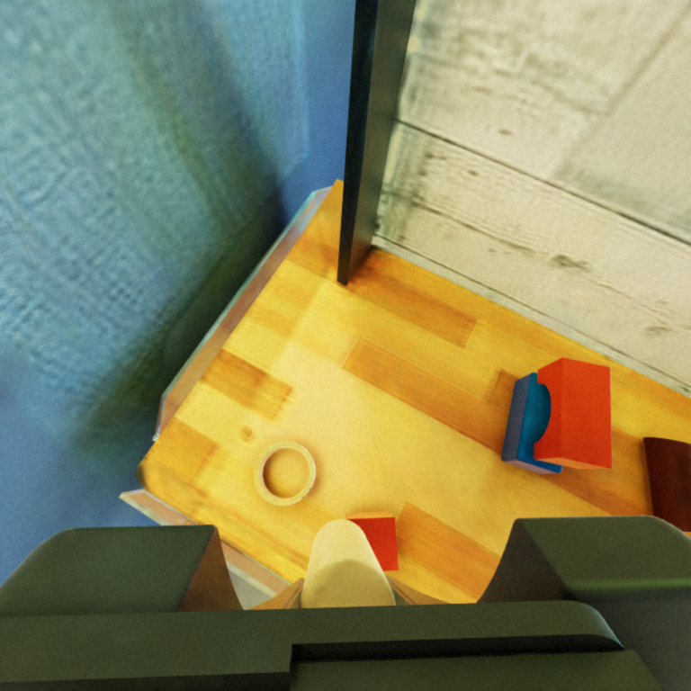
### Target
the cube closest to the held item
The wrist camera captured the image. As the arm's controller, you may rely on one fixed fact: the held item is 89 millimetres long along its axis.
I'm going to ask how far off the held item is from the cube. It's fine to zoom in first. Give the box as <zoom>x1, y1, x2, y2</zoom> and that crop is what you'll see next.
<zoom>210, 460, 390, 640</zoom>
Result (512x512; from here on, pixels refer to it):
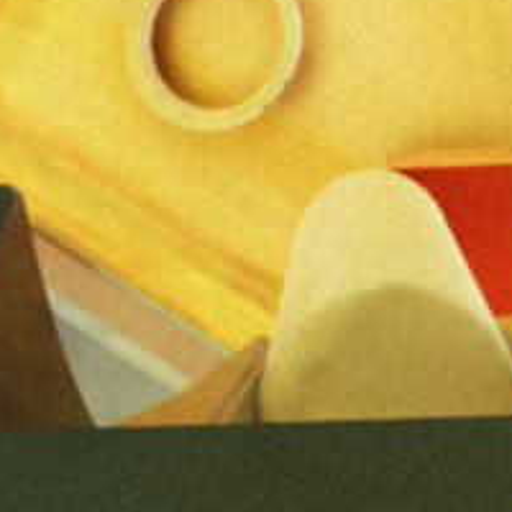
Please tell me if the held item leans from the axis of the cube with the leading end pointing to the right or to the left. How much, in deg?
1° left
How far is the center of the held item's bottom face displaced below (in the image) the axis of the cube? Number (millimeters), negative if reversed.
-2.0
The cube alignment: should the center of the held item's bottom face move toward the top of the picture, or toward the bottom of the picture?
Down
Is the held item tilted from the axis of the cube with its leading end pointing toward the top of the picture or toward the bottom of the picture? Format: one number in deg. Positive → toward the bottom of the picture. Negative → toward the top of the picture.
-1
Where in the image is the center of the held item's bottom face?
(372, 254)
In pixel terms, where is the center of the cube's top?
(463, 241)
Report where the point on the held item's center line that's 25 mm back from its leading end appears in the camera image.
(376, 288)
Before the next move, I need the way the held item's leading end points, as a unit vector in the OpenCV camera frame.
[-0.04, 0.30, 0.95]
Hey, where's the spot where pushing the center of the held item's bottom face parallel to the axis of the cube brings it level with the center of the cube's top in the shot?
(370, 230)
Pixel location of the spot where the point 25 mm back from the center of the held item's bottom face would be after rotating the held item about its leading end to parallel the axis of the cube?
(374, 285)
